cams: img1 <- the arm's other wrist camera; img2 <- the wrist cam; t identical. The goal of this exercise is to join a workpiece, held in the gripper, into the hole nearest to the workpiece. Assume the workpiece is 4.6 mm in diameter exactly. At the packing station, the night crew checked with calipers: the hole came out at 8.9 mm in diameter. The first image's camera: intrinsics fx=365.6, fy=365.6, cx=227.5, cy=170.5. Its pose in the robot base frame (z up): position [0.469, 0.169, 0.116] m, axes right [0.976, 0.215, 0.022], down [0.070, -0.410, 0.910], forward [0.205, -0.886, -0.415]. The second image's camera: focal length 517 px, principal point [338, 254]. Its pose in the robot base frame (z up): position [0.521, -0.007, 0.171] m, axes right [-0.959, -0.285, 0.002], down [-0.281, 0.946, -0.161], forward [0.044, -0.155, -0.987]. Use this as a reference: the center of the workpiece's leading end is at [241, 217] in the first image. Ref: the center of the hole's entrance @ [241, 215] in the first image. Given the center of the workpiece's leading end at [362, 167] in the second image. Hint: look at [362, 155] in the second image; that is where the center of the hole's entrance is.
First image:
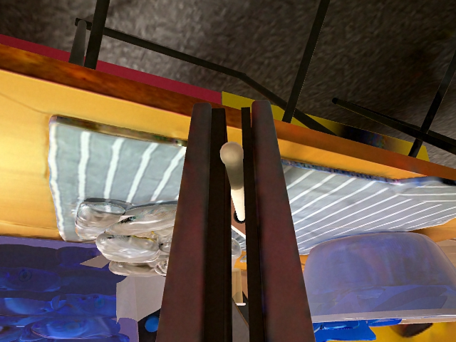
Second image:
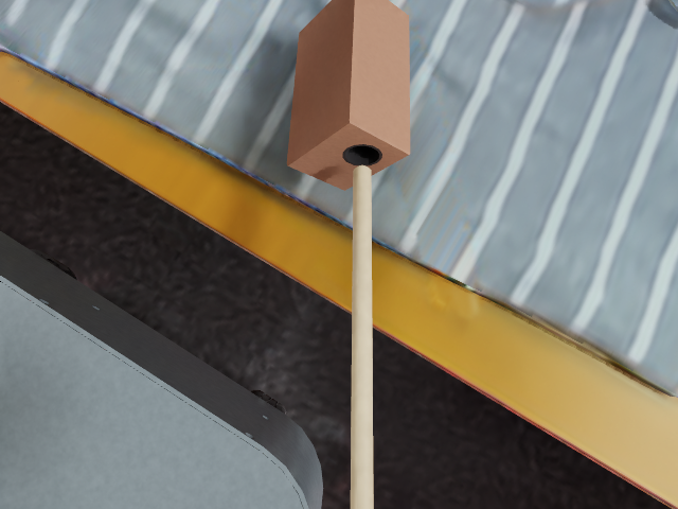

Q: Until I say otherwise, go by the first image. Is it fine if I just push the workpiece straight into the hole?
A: No. Move the workpiece 2 mm toward the top of the picture. Then slide it straight in.
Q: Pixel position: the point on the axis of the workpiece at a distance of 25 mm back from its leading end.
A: [240, 214]
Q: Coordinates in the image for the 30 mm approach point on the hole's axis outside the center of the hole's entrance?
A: [241, 211]
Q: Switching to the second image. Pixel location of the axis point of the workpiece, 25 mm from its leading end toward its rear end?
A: [362, 260]
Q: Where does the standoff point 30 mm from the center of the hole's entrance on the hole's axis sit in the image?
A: [358, 264]
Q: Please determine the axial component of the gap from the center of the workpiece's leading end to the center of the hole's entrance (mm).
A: 5
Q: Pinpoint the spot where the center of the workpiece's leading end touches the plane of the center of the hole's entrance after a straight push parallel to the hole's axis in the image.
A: [362, 152]
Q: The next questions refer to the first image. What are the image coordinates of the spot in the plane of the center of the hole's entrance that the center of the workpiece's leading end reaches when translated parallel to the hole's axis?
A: [241, 218]
